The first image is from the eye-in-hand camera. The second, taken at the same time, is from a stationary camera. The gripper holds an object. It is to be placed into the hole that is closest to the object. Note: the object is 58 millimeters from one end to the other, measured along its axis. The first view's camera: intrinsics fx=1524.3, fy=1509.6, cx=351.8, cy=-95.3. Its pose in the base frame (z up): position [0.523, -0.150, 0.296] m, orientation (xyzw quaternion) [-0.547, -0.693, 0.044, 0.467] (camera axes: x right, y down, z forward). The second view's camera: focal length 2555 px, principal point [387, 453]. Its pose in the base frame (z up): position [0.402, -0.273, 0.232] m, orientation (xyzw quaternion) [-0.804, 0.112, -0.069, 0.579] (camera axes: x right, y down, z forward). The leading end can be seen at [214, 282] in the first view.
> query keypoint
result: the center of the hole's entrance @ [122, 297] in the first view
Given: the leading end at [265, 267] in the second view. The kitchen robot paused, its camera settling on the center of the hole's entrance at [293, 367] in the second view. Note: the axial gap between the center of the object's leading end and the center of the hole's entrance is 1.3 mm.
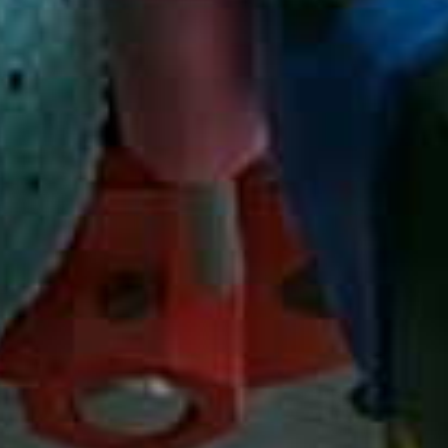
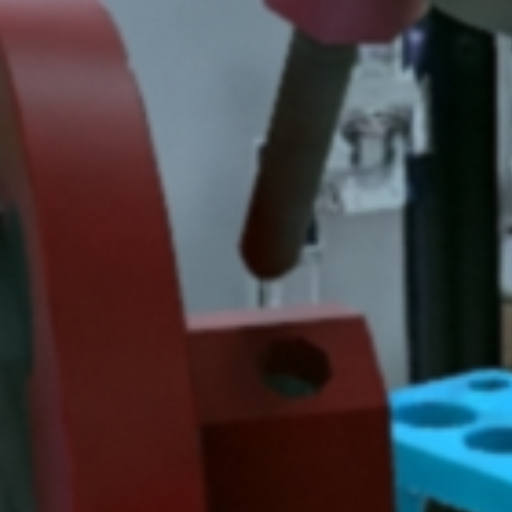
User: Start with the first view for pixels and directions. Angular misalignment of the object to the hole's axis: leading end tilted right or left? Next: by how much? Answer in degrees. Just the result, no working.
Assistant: Left, 0.6°
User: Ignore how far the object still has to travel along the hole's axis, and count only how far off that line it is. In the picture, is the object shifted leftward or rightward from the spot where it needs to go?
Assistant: It's shifted rightward.
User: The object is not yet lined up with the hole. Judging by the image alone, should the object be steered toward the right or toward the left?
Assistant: Toward the left
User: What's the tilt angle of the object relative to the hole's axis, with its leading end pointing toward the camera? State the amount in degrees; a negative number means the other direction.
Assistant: -4.7
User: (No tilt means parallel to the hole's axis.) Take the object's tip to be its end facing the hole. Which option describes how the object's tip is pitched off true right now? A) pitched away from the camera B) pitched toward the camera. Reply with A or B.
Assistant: A
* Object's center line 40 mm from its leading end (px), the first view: [192, 60]
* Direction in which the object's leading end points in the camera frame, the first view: [-0.03, 0.64, 0.77]
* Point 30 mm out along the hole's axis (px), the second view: [342, 109]
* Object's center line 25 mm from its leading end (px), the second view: [325, 43]
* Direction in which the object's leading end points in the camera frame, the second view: [-0.21, 0.60, 0.77]
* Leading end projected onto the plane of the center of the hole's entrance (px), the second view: [263, 277]
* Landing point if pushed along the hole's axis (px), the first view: [215, 288]
